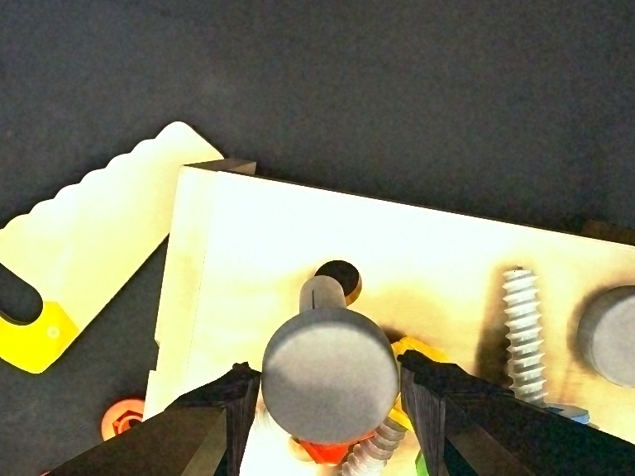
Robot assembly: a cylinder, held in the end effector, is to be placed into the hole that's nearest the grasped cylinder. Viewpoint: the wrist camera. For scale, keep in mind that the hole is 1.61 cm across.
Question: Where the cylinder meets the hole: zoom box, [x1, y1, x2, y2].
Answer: [230, 210, 410, 390]
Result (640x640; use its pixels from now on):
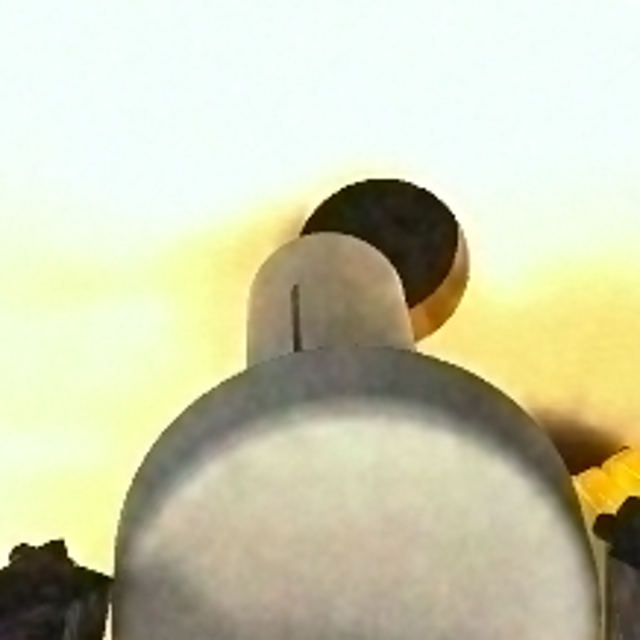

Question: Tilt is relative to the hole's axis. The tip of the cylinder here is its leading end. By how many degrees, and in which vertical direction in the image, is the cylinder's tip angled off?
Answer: 8° up

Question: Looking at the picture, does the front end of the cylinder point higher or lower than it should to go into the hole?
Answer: higher

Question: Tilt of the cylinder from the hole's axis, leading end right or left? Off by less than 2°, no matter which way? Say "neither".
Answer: neither

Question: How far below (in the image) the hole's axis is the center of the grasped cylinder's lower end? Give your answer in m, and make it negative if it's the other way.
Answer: 0.0022

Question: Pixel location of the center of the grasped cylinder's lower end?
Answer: [325, 304]

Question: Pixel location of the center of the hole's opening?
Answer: [382, 264]

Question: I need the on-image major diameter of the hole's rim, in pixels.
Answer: 176 px

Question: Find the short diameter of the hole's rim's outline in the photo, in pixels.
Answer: 169 px

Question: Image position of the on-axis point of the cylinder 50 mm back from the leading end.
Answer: [353, 595]

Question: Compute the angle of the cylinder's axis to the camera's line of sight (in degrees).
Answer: 23°

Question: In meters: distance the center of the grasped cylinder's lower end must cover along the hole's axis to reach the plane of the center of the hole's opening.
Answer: Hard to tell from nearly end-on: roughly 0.0000 to 0.0160 m. A side view would help.

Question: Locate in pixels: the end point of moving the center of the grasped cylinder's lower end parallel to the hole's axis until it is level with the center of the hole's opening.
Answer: [323, 287]

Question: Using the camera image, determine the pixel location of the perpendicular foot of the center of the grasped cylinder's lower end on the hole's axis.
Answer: [386, 280]
